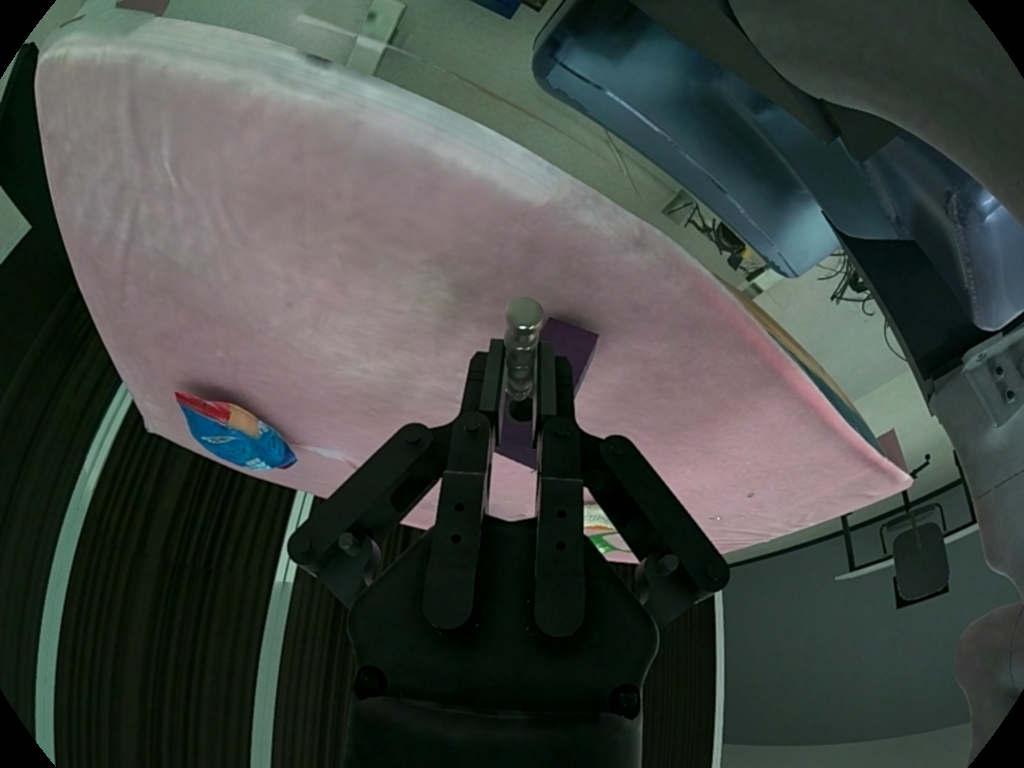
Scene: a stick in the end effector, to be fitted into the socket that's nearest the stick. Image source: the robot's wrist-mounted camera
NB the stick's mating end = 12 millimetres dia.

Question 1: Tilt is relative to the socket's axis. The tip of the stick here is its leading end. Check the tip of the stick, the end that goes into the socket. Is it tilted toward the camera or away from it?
Away from it

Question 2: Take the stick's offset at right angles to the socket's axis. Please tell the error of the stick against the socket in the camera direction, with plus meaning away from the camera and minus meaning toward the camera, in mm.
-14 mm

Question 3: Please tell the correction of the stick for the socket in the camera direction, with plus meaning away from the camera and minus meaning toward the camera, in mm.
+14 mm

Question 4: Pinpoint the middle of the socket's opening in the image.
(523, 408)

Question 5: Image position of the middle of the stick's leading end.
(518, 393)

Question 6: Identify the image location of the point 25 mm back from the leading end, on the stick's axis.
(519, 376)

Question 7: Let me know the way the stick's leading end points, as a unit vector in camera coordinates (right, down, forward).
[0.01, 0.31, 0.95]

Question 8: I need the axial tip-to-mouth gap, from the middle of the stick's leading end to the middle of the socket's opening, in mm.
39

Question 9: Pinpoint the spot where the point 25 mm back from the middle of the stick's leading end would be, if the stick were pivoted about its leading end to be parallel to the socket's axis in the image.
(520, 362)

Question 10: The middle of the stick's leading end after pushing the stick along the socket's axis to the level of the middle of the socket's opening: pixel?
(516, 430)

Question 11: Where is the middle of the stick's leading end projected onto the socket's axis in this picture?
(525, 369)
